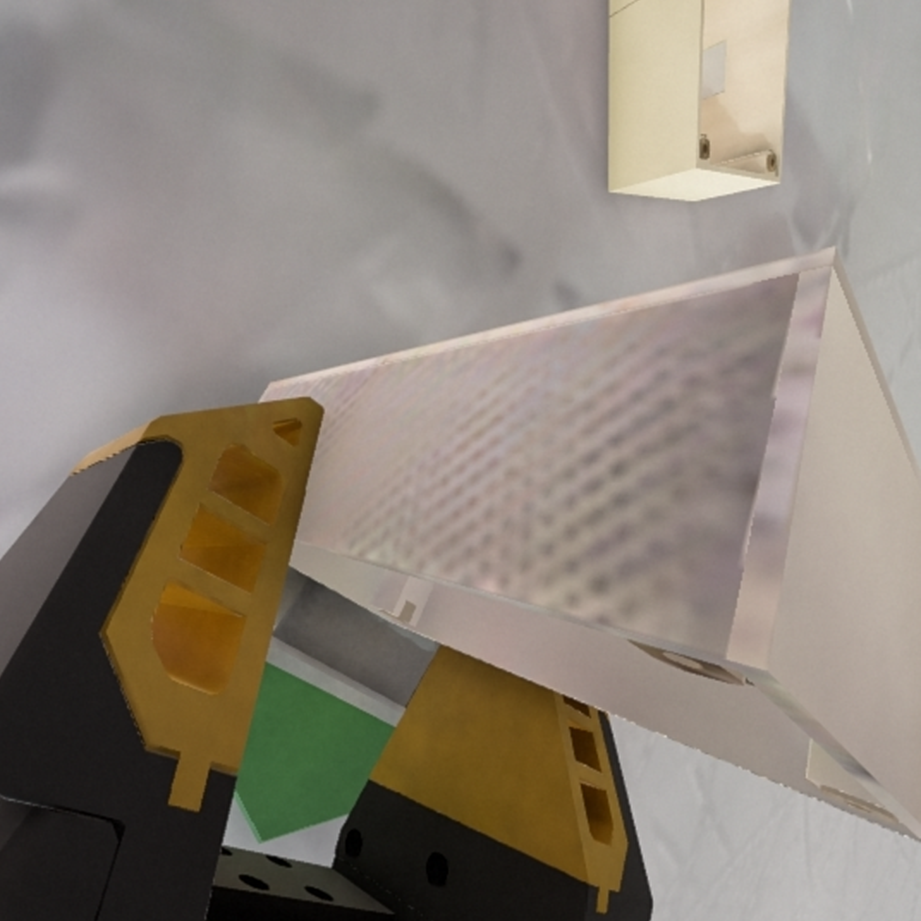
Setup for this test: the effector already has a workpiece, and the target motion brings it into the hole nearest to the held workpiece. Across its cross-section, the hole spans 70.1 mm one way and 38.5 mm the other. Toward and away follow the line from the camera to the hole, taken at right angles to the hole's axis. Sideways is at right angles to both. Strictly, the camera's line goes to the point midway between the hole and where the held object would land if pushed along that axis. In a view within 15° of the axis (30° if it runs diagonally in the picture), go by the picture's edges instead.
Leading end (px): (334, 511)
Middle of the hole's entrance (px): (388, 631)
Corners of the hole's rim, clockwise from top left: (346, 519), (483, 622), (425, 726), (266, 642)
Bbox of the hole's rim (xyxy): [266, 519, 483, 726]
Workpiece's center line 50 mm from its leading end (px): (470, 542)
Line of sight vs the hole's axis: 42.6°
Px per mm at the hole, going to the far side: 2.5
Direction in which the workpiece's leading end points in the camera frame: [-0.57, -0.02, 0.82]
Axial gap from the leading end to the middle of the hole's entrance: 5.3 mm
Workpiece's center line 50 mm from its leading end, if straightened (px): (461, 571)
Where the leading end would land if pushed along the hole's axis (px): (325, 506)
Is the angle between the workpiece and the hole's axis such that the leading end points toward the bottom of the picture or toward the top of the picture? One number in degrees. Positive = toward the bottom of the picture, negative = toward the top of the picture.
6.3
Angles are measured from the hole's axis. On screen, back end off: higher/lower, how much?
Higher, 6.3°
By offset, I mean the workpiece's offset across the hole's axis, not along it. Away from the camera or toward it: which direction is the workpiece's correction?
Away from the camera.
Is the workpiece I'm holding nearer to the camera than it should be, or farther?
It's nearer than it should be.
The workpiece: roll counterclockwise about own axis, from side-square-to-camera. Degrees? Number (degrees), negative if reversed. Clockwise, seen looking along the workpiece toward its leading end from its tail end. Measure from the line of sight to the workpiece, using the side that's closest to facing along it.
-17.3
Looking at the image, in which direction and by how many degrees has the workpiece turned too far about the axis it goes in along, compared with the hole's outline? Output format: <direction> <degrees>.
counterclockwise 2.9
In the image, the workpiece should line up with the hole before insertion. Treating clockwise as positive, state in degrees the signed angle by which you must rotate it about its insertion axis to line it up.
+2.9°
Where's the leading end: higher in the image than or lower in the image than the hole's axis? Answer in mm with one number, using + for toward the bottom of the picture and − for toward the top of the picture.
-20.3
